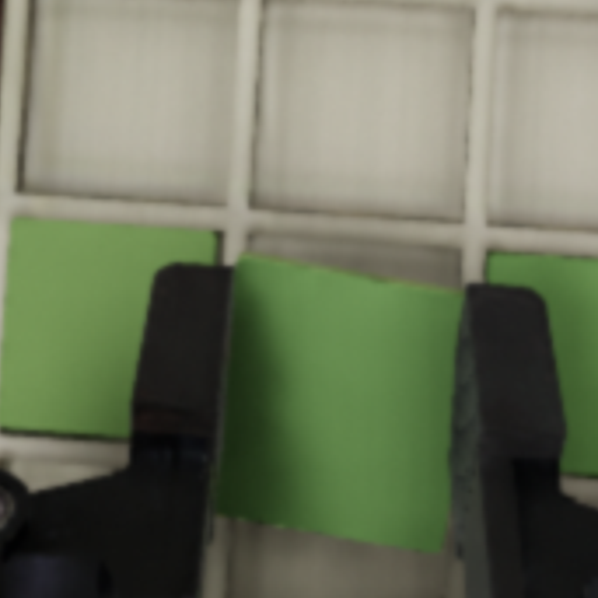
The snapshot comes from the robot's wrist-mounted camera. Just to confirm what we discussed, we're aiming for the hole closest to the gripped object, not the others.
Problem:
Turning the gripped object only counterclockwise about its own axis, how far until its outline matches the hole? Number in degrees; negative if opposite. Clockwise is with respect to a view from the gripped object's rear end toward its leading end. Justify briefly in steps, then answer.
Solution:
Across its leading end, its midline runs from x=215, y=373 to x=459, y=416
Matched to the hole, that would run from x=213, y=388 to x=461, y=401
So it's rolled about 7° clockwise
Final answer: +7
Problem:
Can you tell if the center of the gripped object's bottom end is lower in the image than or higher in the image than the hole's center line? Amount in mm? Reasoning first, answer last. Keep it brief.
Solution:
Leading end at x=337, y=395, hole at x=348, y=350
Gap along the axis ≈ 25.5 mm
Pushed straight in, it lands at x=343, y=337
Its miss has a component of 12.7 px up in the image
Scale that way ≈ 8.31 px/mm
Offset = 12.7 / 8.31 = 1.5 mm
Final answer: higher, 1.5 mm
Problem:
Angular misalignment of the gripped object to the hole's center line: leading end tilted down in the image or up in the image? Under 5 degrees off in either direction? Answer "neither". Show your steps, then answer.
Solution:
Leading end at x=337, y=395
10 mm back along its center line: x=341, y=422
If it were straight, that would be at x=334, y=423
The difference has a component of 1.1 px up in the image
At about 10.58 px/mm, that's 1.1 / 10.58 = 0.1 mm
Its rear end leans asin(0.1 / 10) = 1° that way, so its leading end points down in the image
Final answer: neither
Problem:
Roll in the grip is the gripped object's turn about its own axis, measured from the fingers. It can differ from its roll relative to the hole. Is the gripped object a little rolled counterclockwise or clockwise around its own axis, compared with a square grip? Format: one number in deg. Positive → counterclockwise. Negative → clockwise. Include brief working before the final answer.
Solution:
Across its leading end, its midline runs from x=215, y=373 to x=459, y=416
Square in the fingers, that would run from x=213, y=386 to x=460, y=403
So it's rolled about 6° clockwise
Final answer: -6
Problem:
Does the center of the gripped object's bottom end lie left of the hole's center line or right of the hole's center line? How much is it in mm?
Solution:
left, 0.6 mm
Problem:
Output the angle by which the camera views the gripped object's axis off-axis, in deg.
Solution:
15 degrees
